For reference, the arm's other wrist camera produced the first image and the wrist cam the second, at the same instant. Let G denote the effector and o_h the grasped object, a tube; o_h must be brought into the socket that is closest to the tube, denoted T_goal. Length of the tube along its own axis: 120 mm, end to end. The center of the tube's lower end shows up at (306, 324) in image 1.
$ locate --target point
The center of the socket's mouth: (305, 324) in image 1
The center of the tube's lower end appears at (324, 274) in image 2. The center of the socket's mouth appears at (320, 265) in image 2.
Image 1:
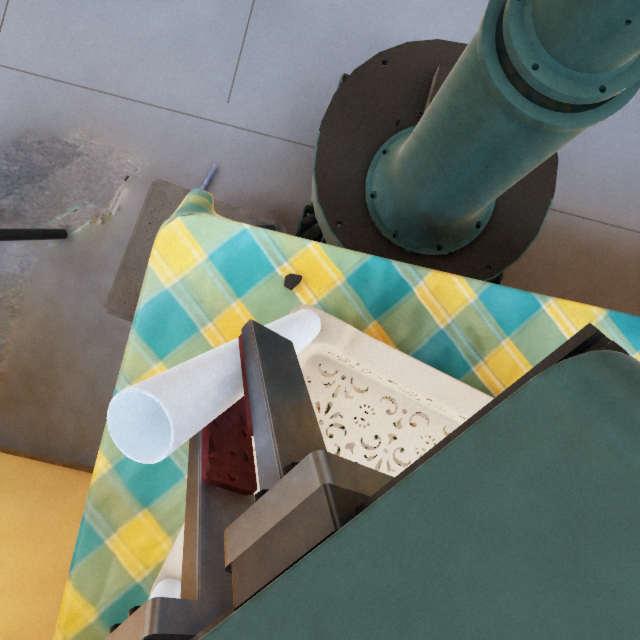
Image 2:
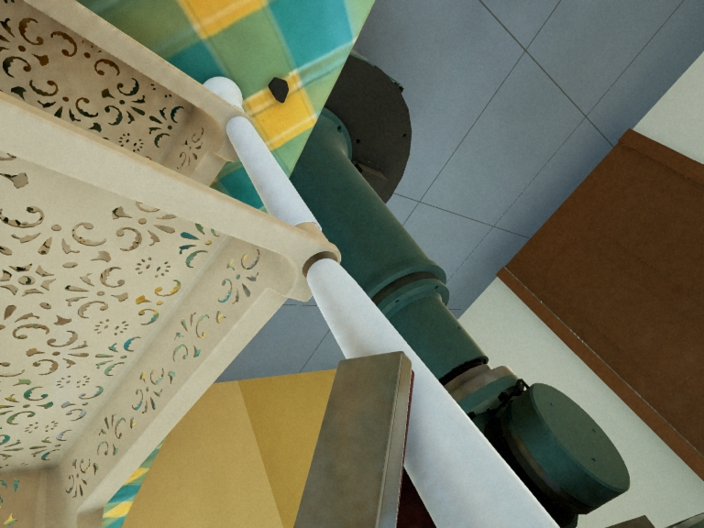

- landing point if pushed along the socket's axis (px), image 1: (306, 324)

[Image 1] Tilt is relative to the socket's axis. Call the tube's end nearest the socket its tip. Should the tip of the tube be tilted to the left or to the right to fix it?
The tip should be tilted to the left.

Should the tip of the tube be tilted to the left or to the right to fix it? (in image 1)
The tip should be tilted to the left.
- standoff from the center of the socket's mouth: 5 mm
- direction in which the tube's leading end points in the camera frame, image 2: [-0.35, -0.40, 0.85]
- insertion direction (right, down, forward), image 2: [-0.45, -0.66, 0.60]
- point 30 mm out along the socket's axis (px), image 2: (351, 318)
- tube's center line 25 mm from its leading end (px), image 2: (344, 304)

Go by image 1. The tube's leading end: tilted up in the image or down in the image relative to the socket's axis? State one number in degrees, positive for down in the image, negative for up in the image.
-11

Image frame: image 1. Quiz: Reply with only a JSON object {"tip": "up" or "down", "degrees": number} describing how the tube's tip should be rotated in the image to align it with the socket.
{"tip": "down", "degrees": 11}
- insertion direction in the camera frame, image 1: [-0.04, 0.02, 1.00]
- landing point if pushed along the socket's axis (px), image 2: (319, 266)
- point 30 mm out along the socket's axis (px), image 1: (305, 324)
